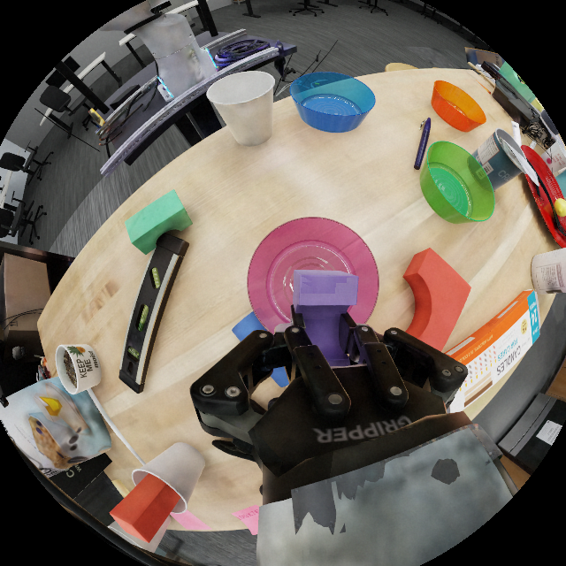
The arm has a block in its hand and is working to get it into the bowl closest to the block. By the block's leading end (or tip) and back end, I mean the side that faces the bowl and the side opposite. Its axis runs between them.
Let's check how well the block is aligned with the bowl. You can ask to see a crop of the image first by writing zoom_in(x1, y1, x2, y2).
zoom_in(180, 160, 470, 450)
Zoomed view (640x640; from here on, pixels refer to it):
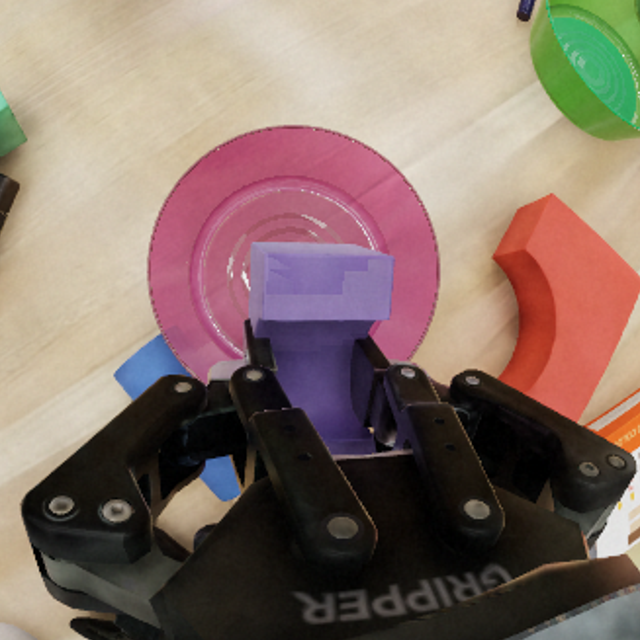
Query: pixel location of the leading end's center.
(298, 345)
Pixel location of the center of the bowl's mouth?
(296, 266)
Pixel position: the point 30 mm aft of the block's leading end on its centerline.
(317, 374)
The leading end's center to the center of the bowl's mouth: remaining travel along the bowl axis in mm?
Hard to tell when looking along the axis: about 2 to 22 mm. A look from the side would help.
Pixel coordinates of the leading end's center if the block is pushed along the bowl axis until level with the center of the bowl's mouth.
(296, 343)
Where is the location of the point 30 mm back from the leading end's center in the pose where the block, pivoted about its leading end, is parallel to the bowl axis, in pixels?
(304, 352)
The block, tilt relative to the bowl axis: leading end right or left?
Left
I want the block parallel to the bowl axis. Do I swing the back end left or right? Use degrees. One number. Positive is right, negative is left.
-8
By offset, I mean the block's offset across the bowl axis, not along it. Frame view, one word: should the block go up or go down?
up
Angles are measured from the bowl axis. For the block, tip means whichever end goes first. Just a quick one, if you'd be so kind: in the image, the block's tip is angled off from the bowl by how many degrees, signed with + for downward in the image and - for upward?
-13°
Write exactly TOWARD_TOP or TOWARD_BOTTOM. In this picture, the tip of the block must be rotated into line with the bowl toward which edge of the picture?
TOWARD_BOTTOM
